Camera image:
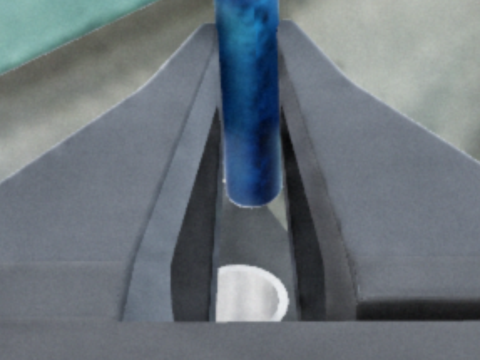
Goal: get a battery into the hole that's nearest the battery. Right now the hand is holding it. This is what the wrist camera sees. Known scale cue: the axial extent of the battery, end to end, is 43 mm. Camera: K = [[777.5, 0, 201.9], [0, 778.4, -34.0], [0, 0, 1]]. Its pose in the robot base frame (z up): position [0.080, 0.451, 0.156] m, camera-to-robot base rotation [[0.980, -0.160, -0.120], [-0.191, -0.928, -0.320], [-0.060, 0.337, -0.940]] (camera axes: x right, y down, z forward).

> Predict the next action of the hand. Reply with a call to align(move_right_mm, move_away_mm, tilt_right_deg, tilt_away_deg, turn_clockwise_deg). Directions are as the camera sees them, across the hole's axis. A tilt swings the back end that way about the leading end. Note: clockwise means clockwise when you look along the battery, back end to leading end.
align(-3.1, -2.6, 3, 5, 0)
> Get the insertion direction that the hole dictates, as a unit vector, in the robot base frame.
[-0.18, -0.98, 0.00]
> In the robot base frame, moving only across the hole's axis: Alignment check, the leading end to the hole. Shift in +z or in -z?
+z
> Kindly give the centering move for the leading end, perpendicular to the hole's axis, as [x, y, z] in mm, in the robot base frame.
[-3.1, 0.6, 2.6]
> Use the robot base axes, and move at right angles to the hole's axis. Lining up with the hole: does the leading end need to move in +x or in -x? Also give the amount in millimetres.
3.1 mm -x
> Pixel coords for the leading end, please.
[254, 190]
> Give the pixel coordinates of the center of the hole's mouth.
[236, 300]
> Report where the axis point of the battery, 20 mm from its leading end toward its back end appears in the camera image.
[249, 98]
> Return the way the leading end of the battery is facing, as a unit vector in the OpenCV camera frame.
[0.07, 0.90, 0.42]
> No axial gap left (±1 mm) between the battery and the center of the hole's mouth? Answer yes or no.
No
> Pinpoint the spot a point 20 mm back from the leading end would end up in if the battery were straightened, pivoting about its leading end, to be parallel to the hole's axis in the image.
[255, 92]
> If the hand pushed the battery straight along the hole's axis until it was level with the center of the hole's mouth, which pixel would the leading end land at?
[253, 290]
